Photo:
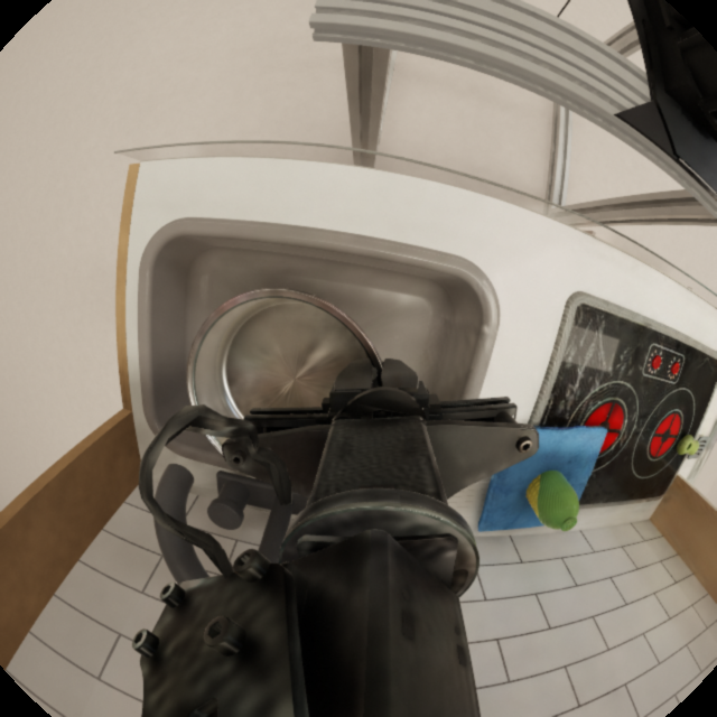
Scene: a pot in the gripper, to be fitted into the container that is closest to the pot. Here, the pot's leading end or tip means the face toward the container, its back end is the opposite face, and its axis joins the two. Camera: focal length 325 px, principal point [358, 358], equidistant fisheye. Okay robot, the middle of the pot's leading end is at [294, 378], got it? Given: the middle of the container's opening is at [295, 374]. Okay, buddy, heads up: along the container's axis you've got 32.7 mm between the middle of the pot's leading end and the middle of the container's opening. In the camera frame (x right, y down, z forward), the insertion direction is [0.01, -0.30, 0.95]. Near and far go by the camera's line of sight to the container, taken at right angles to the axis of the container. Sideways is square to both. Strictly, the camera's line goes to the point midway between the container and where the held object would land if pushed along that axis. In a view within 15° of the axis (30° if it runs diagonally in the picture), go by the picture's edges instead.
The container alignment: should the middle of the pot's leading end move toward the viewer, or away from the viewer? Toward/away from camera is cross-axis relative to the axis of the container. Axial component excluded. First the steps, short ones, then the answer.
Leading end at [294, 378], container at [295, 374]
Gap along the axis ≈ 32.7 mm
Pushed straight in, it lands at [305, 359]
Its miss has a component of 17.9 px toward the viewer
Scale that way ≈ 1.48 px/mm
Offset = 17.9 / 1.48 = 12.1 mm
Answer: away
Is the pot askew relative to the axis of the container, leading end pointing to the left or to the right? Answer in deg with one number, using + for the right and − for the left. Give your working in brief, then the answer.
Leading end at [294, 378]
20 mm back along its center line: [284, 392]
If it were straight, that would be at [286, 394]
The difference has a component of 3.4 px to the left
At about 2.12 px/mm, that's 3.4 / 2.12 = 1.6 mm
Its back end leans asin(1.6 / 20) = 5° that way, so its leading end points to the right
Answer: 5
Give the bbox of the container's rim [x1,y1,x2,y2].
[150, 230, 499, 495]
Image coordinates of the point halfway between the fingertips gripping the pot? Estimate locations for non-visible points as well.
[378, 381]
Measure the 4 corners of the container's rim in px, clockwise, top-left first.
[150, 230], [499, 281], [433, 495], [154, 441]
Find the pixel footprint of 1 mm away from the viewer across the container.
1.4
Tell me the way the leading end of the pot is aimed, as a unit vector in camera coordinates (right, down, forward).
[0.08, -0.26, 0.96]
